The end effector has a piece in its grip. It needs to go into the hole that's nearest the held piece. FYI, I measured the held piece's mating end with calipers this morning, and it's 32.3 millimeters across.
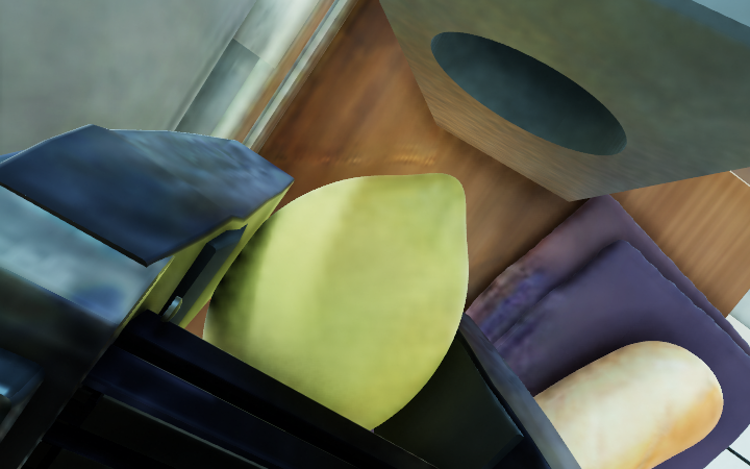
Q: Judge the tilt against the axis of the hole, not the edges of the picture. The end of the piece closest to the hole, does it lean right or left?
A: It leans right.
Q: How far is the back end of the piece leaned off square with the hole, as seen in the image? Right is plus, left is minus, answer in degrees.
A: -11°
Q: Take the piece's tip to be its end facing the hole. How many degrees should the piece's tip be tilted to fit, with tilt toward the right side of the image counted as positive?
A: -11°
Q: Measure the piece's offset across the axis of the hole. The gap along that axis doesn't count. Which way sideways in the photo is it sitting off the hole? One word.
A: left
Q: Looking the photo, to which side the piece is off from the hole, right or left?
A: Left
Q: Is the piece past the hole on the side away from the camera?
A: Yes
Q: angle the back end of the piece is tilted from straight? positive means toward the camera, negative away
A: -6°
